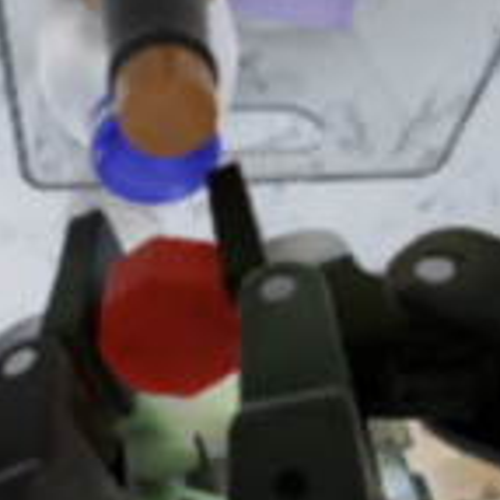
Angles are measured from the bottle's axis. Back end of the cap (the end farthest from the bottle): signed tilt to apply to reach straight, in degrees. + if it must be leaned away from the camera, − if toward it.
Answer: 23°
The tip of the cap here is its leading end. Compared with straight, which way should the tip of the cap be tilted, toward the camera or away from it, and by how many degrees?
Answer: Toward the camera, 23°
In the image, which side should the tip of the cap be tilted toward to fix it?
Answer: Left
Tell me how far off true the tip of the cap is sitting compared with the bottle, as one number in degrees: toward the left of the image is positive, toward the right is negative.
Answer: -5°
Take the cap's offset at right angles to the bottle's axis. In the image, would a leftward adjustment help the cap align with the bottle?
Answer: No
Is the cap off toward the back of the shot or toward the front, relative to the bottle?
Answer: Toward the back
